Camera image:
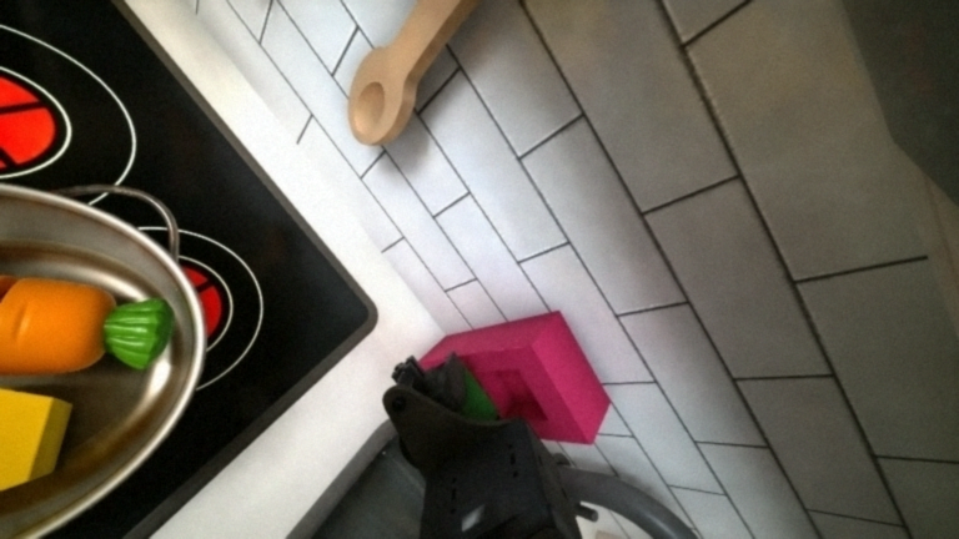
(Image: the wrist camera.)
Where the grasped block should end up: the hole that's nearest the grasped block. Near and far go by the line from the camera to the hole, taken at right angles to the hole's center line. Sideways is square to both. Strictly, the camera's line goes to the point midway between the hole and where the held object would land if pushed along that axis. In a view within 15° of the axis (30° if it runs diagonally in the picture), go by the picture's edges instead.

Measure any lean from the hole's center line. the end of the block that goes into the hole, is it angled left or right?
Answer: left
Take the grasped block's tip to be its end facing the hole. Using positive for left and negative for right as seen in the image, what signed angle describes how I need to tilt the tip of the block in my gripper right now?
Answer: -12°
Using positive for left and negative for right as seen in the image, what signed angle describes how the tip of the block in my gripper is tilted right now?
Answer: 12°
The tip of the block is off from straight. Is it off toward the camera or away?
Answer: away
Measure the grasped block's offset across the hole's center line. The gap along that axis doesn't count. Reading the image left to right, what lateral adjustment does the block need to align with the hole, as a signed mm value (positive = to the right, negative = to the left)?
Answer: +24.4 mm
